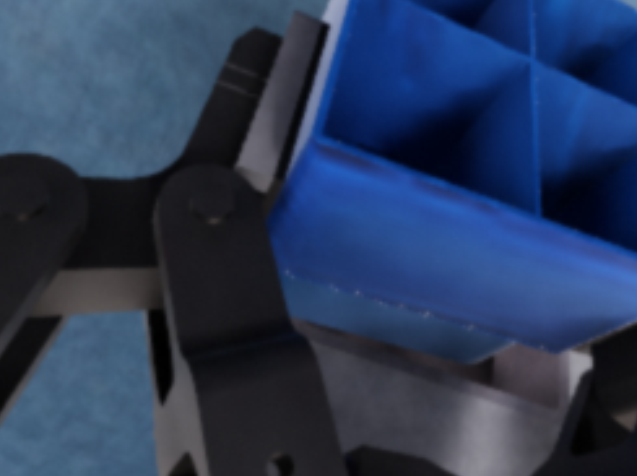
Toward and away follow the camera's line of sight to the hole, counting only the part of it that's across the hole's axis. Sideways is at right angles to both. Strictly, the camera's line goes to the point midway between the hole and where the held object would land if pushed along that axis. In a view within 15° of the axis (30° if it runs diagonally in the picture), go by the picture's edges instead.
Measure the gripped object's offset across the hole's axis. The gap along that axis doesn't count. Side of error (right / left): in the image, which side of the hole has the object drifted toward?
Left
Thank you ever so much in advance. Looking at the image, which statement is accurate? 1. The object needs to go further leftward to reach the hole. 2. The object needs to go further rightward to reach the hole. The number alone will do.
2
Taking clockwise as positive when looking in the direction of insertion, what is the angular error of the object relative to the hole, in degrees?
-4°
